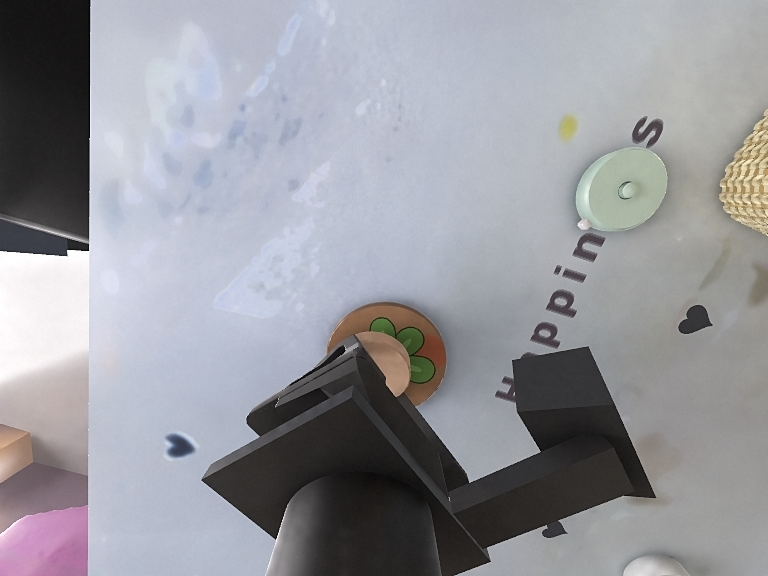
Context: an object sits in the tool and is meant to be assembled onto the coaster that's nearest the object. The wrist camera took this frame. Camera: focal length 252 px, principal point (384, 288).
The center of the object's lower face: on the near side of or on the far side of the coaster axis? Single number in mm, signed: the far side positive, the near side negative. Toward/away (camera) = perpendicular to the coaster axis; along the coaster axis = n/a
-2
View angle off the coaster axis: 30°
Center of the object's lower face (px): (373, 362)
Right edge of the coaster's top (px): (446, 369)
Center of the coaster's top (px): (385, 362)
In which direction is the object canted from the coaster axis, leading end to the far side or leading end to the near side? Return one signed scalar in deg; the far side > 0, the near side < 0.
-7
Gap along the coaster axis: 6 mm
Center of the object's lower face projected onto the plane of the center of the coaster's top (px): (373, 358)
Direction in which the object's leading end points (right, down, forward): [0.07, -0.35, 0.93]
